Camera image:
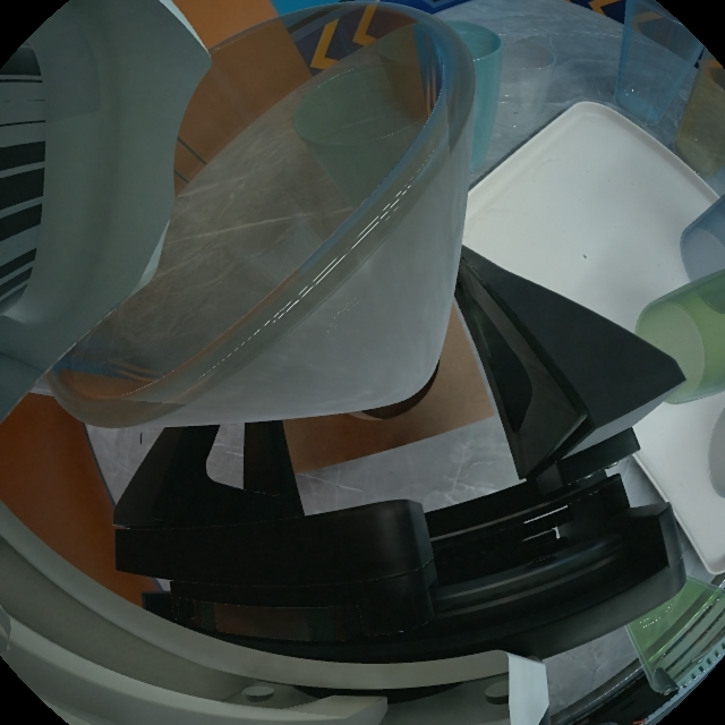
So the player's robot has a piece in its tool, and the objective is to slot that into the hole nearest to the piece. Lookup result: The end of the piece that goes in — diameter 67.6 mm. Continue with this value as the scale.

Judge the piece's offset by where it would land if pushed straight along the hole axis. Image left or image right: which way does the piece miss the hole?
Image right

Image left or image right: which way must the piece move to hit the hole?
Image left

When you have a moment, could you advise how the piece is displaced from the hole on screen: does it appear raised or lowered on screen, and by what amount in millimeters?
Raised, 2 mm

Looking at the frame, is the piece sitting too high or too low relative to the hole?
Too high

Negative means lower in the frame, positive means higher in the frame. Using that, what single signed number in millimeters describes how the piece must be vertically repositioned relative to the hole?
-2 mm
